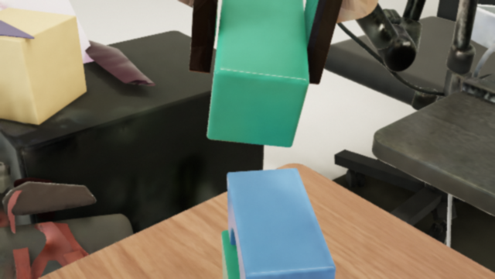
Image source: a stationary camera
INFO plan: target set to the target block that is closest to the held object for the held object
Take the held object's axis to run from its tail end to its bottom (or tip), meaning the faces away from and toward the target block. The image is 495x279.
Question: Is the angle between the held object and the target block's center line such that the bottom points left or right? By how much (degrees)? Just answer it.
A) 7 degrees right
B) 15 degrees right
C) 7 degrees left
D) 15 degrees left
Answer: C

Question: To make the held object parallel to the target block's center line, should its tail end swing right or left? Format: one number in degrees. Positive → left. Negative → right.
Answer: +7

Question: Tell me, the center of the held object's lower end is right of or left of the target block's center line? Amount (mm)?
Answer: left, 9.5 mm

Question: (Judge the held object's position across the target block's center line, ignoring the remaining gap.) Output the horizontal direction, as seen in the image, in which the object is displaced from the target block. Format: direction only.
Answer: left

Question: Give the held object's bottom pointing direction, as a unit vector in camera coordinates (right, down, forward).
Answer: [-0.12, 0.69, 0.71]

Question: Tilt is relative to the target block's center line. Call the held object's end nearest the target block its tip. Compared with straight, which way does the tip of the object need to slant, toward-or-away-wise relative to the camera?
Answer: Toward the camera

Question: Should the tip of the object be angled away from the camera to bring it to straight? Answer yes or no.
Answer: no

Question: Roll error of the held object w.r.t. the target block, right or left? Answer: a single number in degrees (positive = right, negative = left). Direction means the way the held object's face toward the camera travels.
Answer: -8

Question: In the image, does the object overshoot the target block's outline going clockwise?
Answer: Yes.

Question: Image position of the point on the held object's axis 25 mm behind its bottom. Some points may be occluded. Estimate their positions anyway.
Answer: [260, 31]

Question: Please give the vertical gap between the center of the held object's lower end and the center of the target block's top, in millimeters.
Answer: 35.7 mm

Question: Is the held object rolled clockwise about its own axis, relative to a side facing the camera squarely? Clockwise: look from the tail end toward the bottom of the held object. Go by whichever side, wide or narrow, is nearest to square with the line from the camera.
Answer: no

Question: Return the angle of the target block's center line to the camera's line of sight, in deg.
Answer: 54 degrees

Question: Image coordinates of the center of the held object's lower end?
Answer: [251, 87]

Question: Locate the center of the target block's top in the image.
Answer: [275, 213]

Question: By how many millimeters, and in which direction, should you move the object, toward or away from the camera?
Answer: 29.3 mm toward the camera

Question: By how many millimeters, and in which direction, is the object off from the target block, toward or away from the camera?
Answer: 29.3 mm away from the camera
